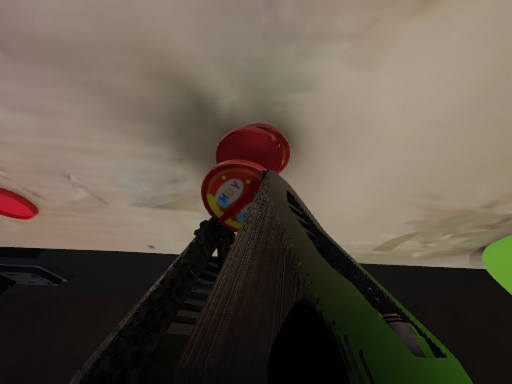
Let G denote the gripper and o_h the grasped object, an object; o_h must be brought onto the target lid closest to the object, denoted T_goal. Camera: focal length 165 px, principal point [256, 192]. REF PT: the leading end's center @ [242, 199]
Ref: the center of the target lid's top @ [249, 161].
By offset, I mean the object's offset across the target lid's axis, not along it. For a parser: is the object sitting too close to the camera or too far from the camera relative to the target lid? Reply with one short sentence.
It is too far from the camera.
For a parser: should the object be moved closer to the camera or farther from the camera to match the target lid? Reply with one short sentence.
It should be moved closer to the camera.
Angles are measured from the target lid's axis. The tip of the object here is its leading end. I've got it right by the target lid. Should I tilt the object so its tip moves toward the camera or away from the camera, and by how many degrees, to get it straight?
Tip toward the camera, 11°
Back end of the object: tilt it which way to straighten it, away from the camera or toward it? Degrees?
Away from the camera, 11°
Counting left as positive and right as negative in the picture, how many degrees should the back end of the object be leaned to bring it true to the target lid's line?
-13°
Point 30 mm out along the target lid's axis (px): [247, 188]
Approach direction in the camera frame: [0.01, -0.70, 0.72]
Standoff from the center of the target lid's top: 37.4 mm
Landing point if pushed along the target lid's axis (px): [246, 163]
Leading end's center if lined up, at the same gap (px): [246, 196]
